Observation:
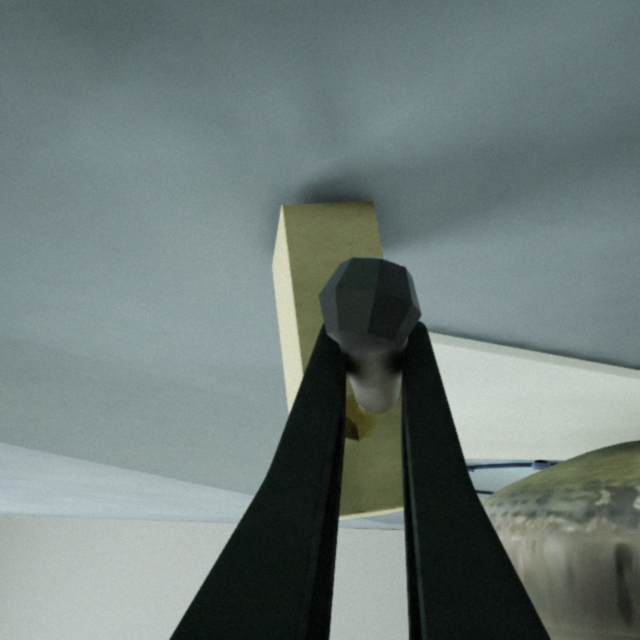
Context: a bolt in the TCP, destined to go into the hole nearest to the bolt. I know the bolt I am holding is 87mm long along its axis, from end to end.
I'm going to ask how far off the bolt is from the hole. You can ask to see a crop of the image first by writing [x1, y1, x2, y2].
[280, 310, 480, 510]
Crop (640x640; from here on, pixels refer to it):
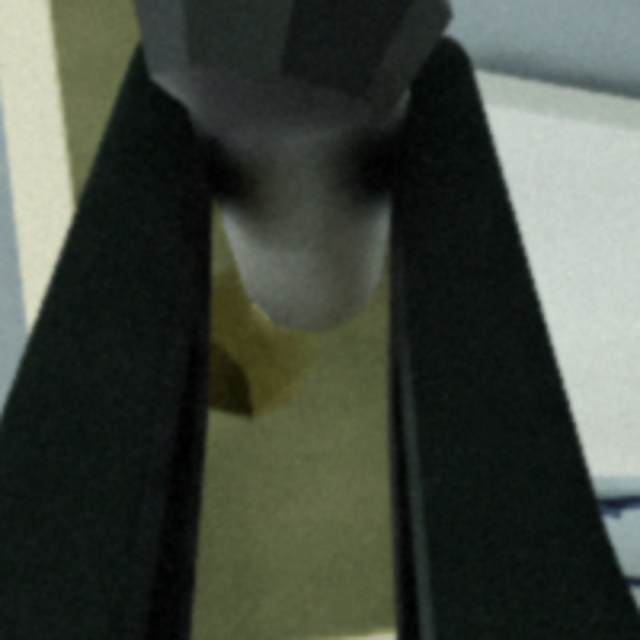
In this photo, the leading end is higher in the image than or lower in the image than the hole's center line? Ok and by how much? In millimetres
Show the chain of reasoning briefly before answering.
Leading end at [310, 263], hole at [244, 341]
Gap along the axis ≈ 18.2 mm
Pushed straight in, it lands at [265, 311]
Its miss has a component of 30.8 px up in the image
Scale that way ≈ 11.48 px/mm
Offset = 30.8 / 11.48 = 2.7 mm
So: higher, 2.7 mm
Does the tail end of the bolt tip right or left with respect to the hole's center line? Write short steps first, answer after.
Leading end at [310, 263]
50 mm back along its center line: [298, 132]
If it were straight, that would be at [500, 60]
The difference has a component of 198.8 px left
At about 17.52 px/mm, that's 198.8 / 17.52 = 11.3 mm
Its tail end leans asin(11.3 / 50) = 13° that way, so its leading end points right
So: left
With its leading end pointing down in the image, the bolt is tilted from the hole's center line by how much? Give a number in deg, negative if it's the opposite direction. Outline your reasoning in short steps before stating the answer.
Leading end at [310, 263]
50 mm back along its center line: [298, 132]
If it were straight, that would be at [500, 60]
The difference has a component of 72.3 px down in the image
At about 17.13 px/mm, that's 72.3 / 17.13 = 4.2 mm
Its tail end leans asin(4.2 / 50) = 5° that way, so its leading end points up in the image
So: -5
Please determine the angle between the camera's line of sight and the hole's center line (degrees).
15°
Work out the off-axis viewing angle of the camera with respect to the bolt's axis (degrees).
8°
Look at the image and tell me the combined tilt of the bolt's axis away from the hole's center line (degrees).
14°
